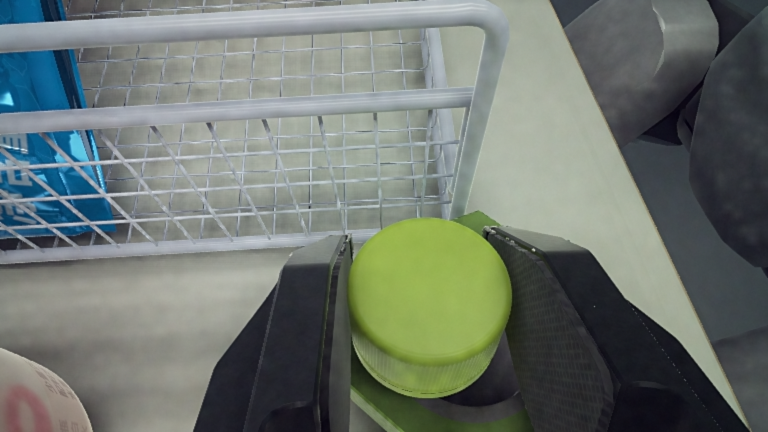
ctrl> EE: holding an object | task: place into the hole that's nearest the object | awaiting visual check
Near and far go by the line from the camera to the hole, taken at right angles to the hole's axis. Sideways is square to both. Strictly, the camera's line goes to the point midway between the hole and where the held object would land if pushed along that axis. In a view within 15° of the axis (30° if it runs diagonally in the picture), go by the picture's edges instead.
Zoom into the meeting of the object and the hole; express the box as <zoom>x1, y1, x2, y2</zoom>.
<zoom>190, 2, 620, 432</zoom>
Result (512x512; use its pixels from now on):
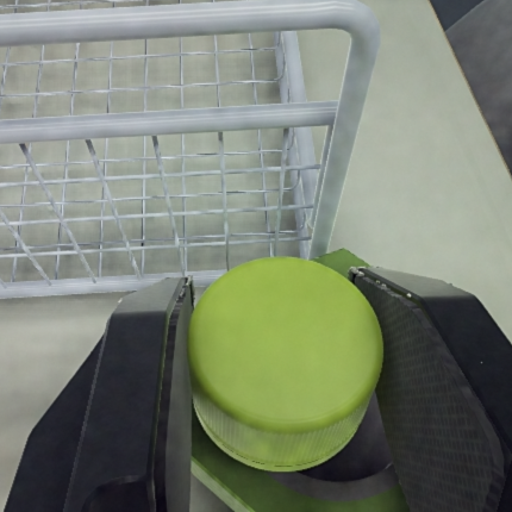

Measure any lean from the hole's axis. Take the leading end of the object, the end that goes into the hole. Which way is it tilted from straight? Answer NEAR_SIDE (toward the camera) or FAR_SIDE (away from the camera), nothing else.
NEAR_SIDE

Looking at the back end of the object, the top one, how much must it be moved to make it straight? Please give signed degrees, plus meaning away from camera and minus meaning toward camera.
-8°

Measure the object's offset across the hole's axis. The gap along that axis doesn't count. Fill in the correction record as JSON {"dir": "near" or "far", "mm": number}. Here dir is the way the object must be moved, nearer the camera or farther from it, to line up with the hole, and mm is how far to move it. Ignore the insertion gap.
{"dir": "far", "mm": 4}

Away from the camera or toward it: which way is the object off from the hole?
toward

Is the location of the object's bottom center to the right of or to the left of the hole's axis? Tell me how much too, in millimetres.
9 mm left

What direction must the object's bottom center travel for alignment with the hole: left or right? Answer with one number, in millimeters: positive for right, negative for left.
9
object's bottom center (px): [278, 383]
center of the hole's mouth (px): [332, 387]
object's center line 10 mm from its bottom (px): [281, 357]
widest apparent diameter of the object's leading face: 174 px
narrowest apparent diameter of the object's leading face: 161 px
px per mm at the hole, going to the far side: 5.5
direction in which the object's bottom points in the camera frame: [0.01, 0.58, 0.81]
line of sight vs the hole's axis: 17°
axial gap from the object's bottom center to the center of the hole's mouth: 5 mm
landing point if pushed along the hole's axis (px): [277, 391]
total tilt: 8°
